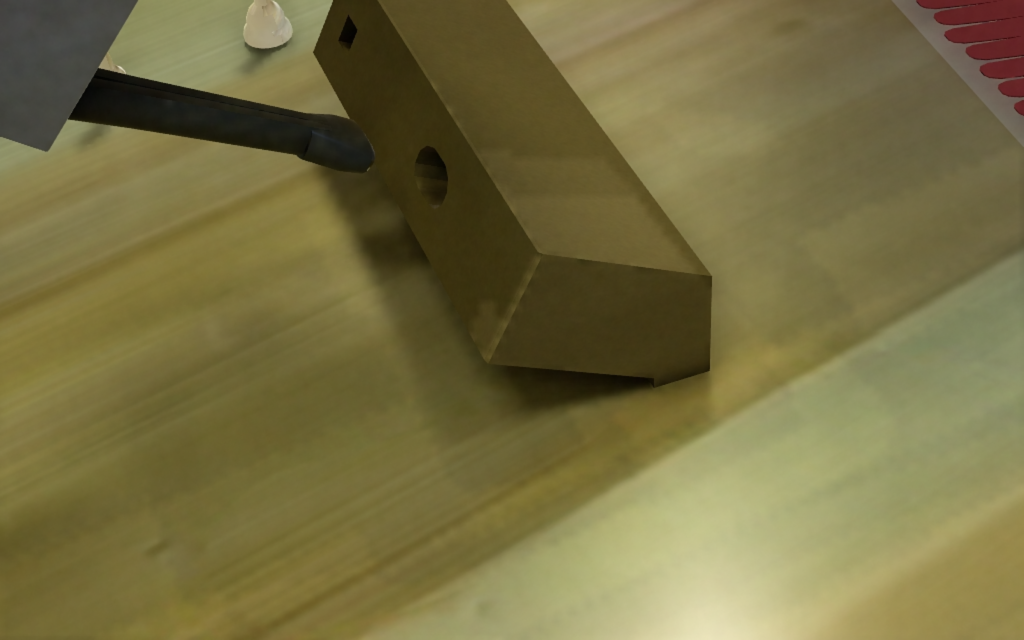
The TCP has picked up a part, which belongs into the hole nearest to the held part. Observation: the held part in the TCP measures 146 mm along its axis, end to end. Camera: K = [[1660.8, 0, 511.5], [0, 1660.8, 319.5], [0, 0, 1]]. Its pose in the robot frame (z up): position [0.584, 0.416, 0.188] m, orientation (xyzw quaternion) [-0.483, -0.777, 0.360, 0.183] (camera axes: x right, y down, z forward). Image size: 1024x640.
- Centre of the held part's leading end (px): (365, 147)
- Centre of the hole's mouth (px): (431, 176)
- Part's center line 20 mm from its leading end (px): (265, 129)
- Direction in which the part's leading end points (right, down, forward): [0.84, 0.10, 0.54]
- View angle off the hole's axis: 61°
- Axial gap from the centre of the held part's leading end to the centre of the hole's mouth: 14.9 mm
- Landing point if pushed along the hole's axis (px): (435, 159)
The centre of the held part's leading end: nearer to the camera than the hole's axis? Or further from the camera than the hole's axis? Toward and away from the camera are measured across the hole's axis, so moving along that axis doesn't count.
Nearer
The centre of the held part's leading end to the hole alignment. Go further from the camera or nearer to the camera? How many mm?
0.6 mm further
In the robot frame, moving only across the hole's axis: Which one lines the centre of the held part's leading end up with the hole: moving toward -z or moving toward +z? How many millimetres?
2.8 mm -z
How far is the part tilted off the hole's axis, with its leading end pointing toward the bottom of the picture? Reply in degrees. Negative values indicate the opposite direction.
1
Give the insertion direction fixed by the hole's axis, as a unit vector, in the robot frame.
[-0.67, 0.57, -0.47]
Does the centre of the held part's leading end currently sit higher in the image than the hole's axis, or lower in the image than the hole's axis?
Higher
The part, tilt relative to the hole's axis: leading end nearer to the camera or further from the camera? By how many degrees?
1° further
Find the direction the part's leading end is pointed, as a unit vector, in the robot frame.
[-0.67, 0.56, -0.49]
